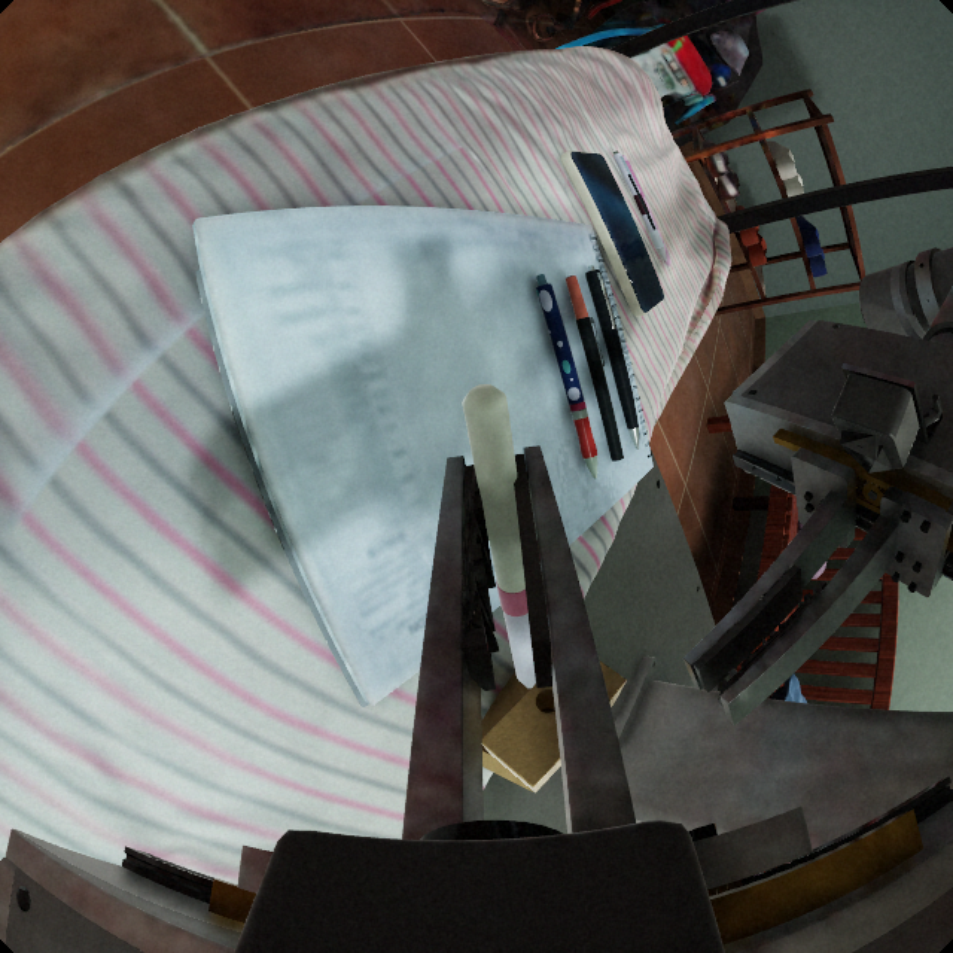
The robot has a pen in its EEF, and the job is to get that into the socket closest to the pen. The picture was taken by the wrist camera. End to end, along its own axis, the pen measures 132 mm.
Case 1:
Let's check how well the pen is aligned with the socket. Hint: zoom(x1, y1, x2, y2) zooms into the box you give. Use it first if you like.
zoom(460, 620, 610, 770)
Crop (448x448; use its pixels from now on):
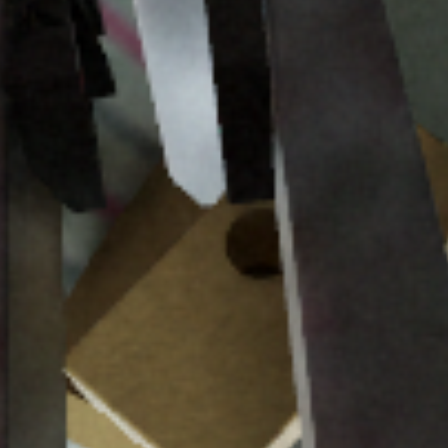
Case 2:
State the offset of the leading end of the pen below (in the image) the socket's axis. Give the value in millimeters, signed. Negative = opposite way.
-2.4
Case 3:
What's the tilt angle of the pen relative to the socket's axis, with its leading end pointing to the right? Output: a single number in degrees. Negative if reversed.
+1
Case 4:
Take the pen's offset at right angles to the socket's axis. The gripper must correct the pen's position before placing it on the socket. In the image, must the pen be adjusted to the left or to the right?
To the right
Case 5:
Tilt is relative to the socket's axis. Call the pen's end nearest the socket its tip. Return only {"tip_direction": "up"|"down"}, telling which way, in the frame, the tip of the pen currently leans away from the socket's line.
{"tip_direction": "down"}
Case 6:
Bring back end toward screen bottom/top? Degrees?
Toward screen bottom, 7°
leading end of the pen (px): x=207, y=195
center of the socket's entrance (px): x=264, y=243
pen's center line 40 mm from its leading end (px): x=187, y=58
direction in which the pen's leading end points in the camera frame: [0.15, 0.75, 0.65]
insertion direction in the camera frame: [0.13, 0.67, 0.73]
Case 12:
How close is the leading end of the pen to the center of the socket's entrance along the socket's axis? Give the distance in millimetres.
Can't tell exactly from nearly end-on: probably 10 to 32 mm. A side view would settle it.
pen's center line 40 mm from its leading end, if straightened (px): x=195, y=95
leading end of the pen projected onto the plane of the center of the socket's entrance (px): x=212, y=232
